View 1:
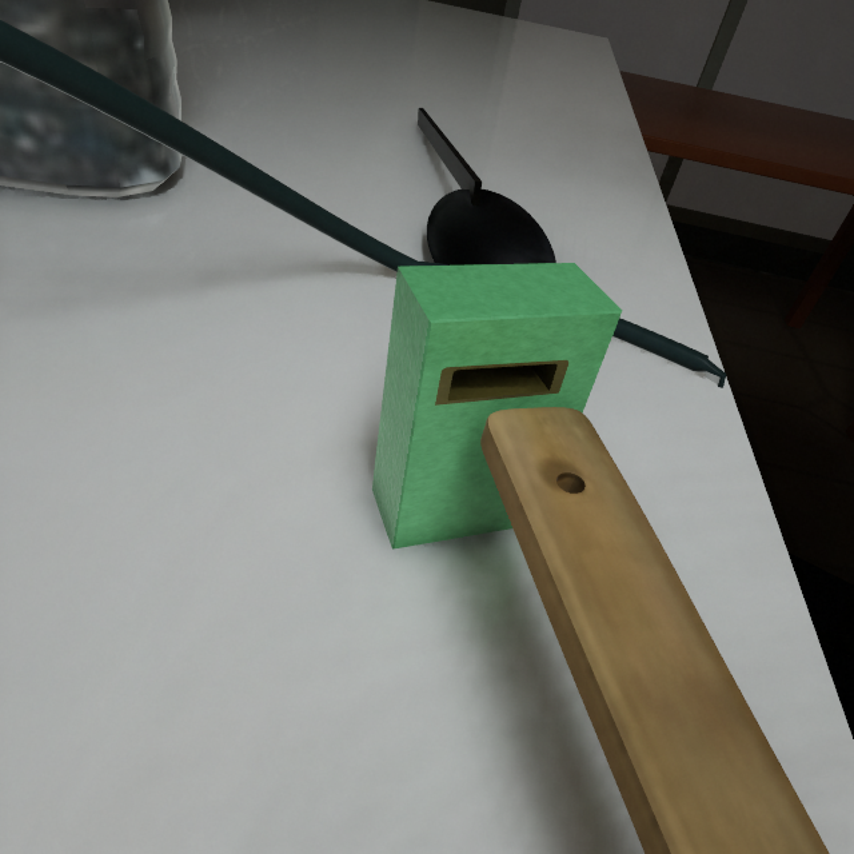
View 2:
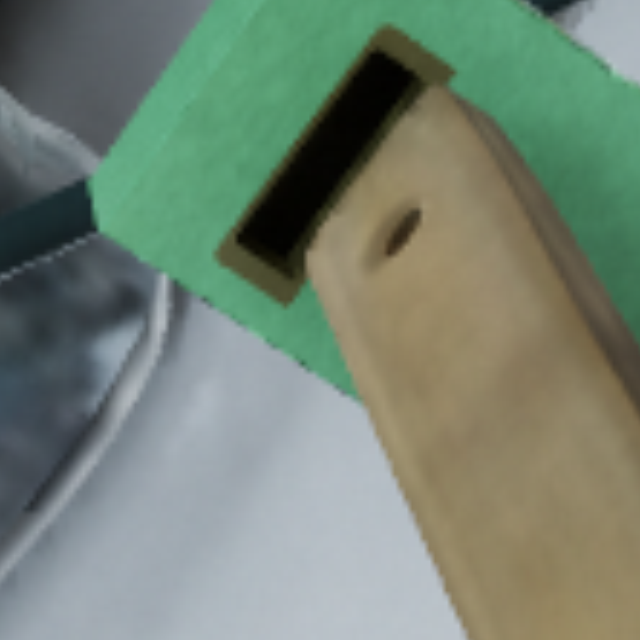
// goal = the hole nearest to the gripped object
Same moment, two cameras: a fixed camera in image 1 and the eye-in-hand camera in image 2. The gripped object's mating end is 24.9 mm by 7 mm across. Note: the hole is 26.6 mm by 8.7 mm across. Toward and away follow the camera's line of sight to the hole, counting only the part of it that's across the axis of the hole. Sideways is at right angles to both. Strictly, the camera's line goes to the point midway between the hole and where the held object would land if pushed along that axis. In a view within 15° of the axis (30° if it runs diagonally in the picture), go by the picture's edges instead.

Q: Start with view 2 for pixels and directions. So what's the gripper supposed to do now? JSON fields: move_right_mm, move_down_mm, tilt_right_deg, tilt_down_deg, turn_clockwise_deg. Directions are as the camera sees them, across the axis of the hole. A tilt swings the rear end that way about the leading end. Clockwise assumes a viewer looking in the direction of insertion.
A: {"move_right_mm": -4.8, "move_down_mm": 0.4, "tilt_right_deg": -1, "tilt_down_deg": -6, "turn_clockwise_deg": 1}
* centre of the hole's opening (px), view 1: (503, 381)
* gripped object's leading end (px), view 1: (528, 416)
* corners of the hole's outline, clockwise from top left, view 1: (453, 370), (559, 362), (549, 391), (447, 400)
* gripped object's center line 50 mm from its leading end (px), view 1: (625, 617)
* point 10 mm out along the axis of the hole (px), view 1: (521, 408)
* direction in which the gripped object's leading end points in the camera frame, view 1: [-0.23, -0.71, 0.66]
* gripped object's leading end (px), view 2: (388, 178)
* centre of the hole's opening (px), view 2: (333, 164)
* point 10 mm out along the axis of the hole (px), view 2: (345, 185)
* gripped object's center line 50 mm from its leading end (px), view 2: (481, 357)
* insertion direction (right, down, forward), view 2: [-0.13, -0.31, 0.94]
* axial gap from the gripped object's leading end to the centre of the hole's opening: 9.0 mm
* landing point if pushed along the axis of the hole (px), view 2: (376, 159)
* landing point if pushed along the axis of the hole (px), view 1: (512, 392)
